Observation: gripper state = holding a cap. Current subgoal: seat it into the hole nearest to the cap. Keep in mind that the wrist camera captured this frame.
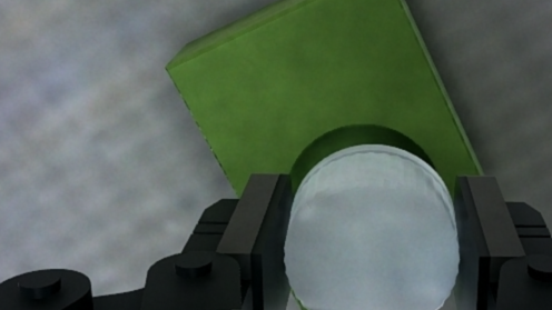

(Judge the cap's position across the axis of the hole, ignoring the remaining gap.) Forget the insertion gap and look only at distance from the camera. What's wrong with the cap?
Too close to the camera.
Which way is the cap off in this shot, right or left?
It's off to the right.
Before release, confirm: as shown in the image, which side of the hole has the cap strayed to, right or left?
Right
